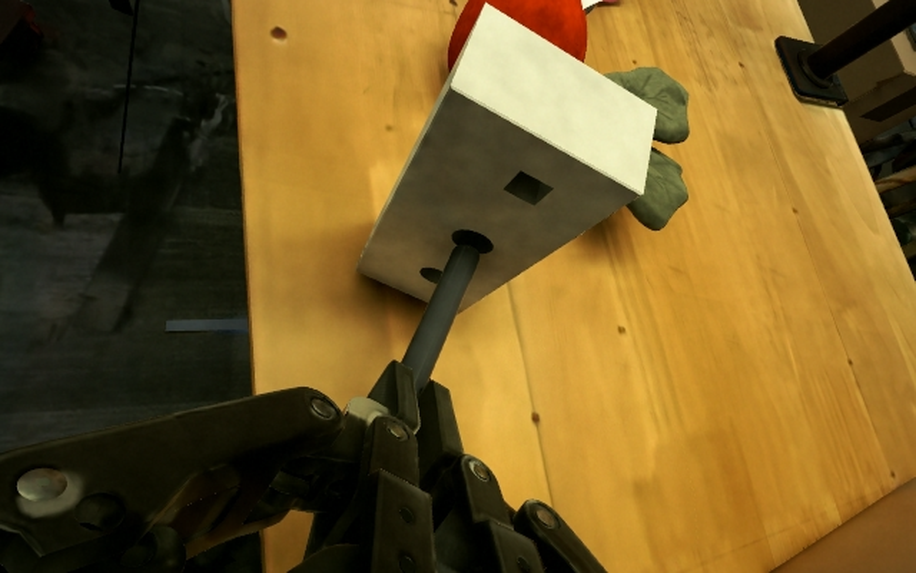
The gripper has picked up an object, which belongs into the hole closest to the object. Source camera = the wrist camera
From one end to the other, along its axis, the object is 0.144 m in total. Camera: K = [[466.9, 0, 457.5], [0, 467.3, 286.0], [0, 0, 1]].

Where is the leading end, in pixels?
(468, 250)
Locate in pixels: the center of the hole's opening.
(472, 242)
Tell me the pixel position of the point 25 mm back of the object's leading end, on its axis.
(446, 302)
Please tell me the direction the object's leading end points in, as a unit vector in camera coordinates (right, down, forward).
[0.34, -0.80, 0.49]
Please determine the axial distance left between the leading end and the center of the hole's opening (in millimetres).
2.5
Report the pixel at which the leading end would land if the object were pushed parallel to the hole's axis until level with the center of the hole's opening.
(470, 245)
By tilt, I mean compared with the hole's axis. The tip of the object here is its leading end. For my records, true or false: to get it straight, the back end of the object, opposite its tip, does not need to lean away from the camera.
False
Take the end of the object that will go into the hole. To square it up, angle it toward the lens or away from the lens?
Toward the lens
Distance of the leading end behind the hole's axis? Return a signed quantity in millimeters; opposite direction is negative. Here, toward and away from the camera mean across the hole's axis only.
3.3
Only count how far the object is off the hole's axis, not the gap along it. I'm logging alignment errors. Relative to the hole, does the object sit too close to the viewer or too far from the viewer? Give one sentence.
It sits too far from the viewer.
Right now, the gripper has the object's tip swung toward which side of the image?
Right
